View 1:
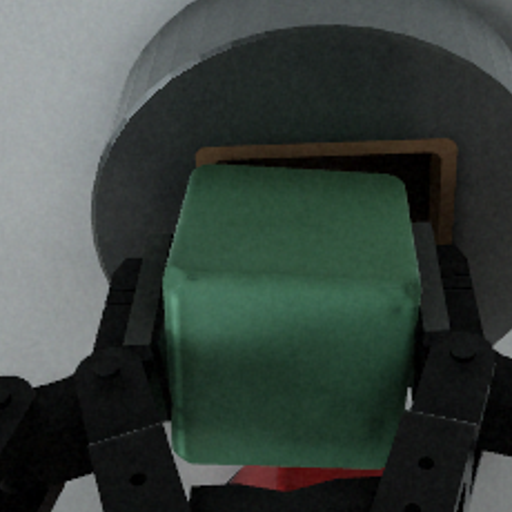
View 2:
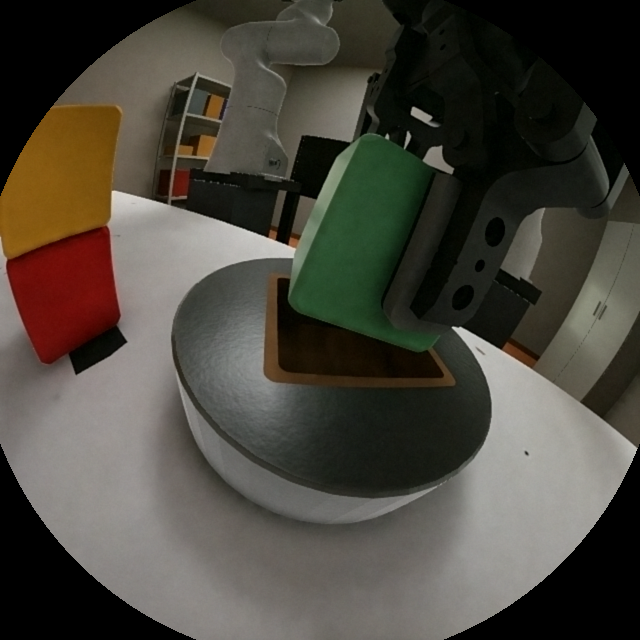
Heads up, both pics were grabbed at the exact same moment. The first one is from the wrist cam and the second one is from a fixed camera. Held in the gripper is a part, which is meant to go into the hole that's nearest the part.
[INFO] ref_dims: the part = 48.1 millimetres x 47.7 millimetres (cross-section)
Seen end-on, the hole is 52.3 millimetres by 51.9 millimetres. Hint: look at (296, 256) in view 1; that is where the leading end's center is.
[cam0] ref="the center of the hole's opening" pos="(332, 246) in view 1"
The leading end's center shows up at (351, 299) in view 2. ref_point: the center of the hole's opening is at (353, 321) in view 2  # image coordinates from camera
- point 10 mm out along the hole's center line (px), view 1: (332, 273)
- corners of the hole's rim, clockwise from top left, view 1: (210, 160), (442, 151), (434, 319), (237, 327)
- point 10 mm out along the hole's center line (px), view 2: (363, 296)
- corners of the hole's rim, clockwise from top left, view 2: (277, 276), (388, 297), (446, 378), (278, 371)
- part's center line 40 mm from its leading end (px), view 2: (404, 199)
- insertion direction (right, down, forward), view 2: [-0.26, 0.81, 0.52]
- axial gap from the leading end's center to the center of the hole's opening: 3.7 mm
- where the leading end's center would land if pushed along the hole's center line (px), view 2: (348, 308)
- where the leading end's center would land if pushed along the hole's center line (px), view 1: (296, 246)

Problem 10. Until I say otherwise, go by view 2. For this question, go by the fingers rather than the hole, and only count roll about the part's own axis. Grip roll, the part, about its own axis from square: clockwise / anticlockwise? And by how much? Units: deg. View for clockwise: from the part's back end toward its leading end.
clockwise, 6°

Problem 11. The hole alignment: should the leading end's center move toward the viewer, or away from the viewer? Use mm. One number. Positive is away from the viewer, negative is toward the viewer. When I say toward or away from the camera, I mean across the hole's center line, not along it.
-8.1

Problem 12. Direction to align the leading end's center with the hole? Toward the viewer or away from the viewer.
toward

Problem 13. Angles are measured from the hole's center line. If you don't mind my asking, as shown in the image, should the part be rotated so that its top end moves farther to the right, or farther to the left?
Its top end should move 7° farther to the left.

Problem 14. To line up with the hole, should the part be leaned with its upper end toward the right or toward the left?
Its upper end should be leaned toward the left.

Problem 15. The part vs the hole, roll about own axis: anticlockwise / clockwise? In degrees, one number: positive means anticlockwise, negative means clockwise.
-6

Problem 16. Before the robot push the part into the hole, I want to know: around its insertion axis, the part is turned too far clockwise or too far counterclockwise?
Too far clockwise

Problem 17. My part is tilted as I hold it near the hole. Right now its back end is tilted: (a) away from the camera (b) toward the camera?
a

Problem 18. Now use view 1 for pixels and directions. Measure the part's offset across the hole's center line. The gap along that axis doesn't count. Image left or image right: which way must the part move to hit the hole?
Image right

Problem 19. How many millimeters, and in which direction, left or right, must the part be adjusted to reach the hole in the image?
8.8 mm, right

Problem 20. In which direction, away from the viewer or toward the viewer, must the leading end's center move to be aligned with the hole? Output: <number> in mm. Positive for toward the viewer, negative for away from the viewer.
0.0

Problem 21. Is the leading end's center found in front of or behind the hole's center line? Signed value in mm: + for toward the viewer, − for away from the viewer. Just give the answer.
0.0
